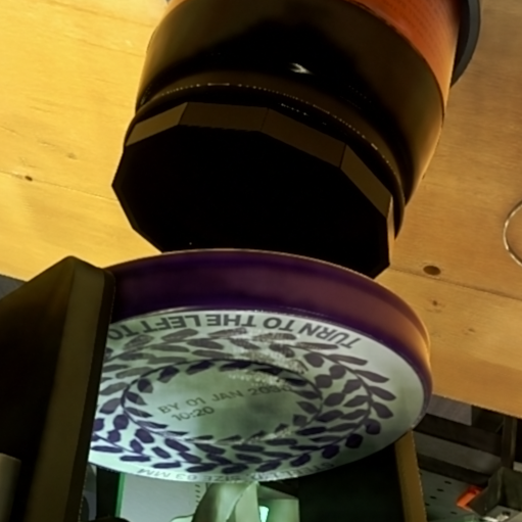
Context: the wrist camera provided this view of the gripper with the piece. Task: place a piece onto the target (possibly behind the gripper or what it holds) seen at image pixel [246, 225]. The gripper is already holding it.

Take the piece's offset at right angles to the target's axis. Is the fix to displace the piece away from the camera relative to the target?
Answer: Yes
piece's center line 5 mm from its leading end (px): (222, 393)
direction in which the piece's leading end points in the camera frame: [-0.01, -0.73, 0.68]
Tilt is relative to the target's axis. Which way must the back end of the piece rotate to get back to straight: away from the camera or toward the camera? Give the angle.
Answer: Away from the camera, 6°
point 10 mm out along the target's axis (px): (232, 265)
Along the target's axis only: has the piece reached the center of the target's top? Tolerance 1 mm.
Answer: no
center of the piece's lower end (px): (222, 364)
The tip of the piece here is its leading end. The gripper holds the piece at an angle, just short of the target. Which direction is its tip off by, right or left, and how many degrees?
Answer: Left, 17 degrees
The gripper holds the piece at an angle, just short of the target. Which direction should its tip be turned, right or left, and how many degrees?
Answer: Right, 17 degrees
